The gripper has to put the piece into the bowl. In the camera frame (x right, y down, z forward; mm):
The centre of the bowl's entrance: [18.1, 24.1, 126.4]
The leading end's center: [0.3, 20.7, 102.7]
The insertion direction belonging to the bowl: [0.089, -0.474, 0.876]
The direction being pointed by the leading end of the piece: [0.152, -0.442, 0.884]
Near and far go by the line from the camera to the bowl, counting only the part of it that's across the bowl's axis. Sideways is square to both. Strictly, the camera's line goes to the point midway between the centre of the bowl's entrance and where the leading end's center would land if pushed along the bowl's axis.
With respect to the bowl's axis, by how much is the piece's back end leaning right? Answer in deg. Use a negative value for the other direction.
-3.6
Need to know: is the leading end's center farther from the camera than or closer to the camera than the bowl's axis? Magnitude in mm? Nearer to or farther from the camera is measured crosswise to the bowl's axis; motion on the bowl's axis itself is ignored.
closer, 14.6 mm
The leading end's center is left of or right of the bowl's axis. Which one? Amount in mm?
left, 15.8 mm
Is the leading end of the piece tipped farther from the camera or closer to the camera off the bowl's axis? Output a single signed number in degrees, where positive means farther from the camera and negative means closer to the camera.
1.9
